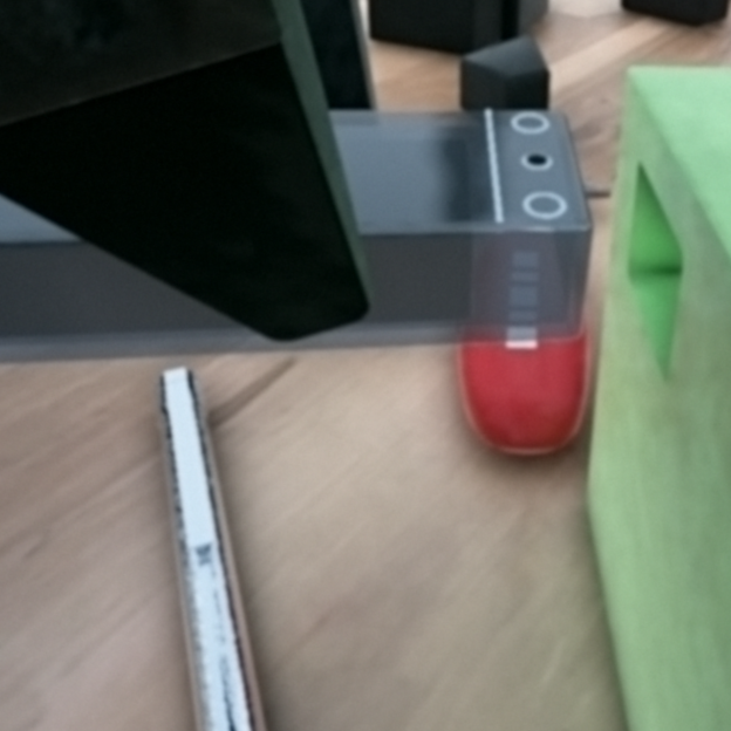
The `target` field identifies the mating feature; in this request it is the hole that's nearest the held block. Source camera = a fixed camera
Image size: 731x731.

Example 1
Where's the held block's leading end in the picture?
(574, 220)
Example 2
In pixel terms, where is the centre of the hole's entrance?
(651, 265)
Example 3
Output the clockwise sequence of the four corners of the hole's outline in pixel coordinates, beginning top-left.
(638, 156), (684, 255), (666, 388), (626, 272)
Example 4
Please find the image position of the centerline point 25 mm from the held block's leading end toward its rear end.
(360, 224)
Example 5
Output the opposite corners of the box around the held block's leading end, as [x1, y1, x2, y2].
[558, 107, 596, 343]
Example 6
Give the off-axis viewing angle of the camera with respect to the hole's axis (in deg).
77
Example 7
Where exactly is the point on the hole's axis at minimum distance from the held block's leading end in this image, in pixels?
(569, 266)
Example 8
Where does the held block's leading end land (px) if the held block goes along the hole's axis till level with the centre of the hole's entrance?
(659, 219)
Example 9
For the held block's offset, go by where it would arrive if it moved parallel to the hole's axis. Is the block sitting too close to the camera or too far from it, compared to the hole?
Too close
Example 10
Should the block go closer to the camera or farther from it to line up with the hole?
Farther
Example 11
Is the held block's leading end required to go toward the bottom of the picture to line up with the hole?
yes
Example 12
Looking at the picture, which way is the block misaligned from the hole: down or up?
Up
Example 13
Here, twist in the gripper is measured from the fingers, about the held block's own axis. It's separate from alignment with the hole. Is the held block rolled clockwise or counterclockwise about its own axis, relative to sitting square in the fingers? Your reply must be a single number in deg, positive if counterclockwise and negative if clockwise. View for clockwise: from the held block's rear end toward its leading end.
-6
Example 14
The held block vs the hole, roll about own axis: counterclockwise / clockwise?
clockwise
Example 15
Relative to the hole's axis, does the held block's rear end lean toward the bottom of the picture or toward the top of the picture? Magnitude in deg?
1 degree down
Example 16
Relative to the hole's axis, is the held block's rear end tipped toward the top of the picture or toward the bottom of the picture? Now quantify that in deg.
1 degree down
